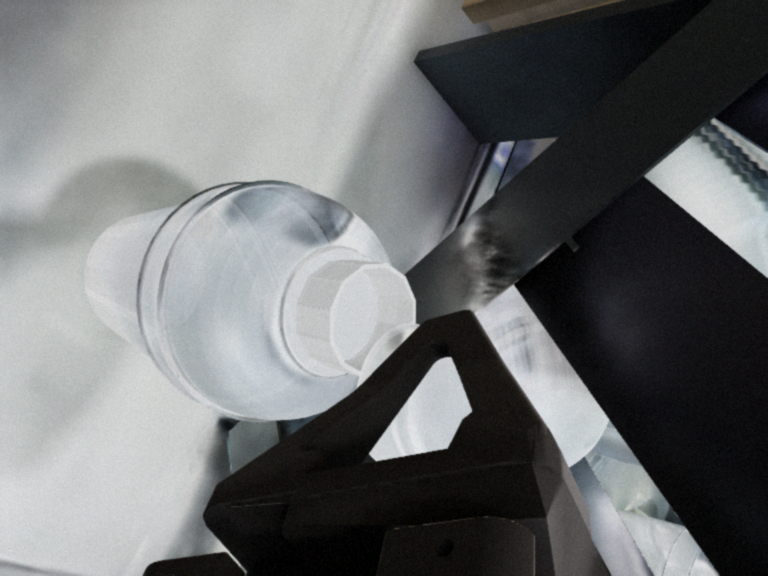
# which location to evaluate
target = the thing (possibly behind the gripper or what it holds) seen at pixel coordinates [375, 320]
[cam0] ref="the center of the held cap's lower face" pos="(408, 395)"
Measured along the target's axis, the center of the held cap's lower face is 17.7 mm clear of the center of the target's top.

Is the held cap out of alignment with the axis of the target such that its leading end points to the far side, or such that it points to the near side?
Near side

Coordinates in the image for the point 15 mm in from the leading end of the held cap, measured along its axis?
(447, 402)

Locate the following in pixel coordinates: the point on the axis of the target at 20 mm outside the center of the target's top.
(419, 329)

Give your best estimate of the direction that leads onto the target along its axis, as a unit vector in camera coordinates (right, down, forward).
[-0.66, -0.09, 0.75]

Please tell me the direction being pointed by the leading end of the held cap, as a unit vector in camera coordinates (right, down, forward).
[-0.71, -0.03, 0.70]

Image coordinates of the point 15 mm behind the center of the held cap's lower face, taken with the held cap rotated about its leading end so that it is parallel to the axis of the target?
(445, 406)
